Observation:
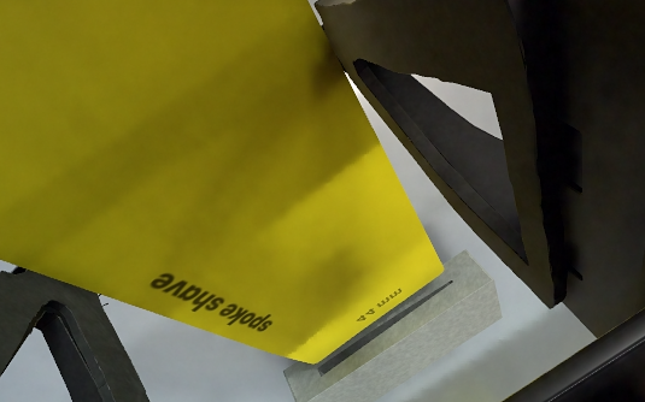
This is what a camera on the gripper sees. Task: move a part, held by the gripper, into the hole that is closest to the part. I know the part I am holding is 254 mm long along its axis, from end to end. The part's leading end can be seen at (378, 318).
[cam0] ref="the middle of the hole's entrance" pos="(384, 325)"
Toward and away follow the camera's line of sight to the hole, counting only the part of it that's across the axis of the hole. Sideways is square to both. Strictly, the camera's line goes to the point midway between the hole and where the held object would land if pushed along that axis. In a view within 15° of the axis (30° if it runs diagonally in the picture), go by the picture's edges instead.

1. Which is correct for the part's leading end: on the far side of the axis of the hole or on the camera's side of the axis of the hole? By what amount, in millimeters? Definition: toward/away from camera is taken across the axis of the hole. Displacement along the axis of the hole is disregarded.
0.0 mm
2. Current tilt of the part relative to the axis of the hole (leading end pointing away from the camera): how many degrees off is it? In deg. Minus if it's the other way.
+9
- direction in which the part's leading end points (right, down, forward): [0.36, 0.31, 0.88]
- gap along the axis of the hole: 8.6 mm
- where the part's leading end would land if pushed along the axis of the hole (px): (384, 325)
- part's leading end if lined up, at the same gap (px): (378, 317)
